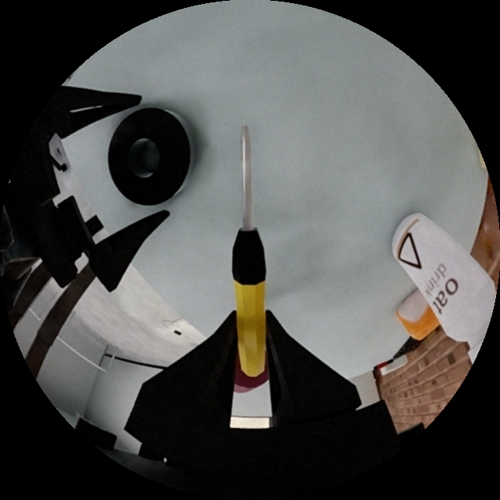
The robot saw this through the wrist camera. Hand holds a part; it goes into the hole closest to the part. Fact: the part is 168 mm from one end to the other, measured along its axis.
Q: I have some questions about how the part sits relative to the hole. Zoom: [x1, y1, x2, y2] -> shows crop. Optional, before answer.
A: [210, 310, 310, 410]
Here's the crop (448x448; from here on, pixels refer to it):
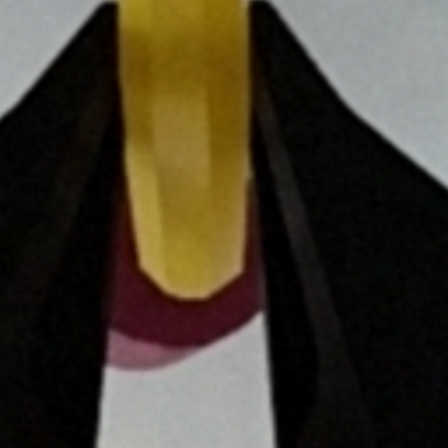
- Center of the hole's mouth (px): (174, 241)
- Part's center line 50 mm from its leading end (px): (187, 115)
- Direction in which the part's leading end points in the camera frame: [0.03, 0.93, 0.37]
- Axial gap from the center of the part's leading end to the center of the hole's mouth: 18 mm
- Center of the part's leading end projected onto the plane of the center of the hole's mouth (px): (172, 291)

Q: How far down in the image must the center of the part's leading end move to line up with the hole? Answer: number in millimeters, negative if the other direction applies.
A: -12

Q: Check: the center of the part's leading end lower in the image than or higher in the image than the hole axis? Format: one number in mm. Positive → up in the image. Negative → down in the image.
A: -12

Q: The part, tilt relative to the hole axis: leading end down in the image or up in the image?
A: Down

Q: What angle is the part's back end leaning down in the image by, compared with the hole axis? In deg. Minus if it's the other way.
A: -14
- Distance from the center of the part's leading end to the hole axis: 12 mm
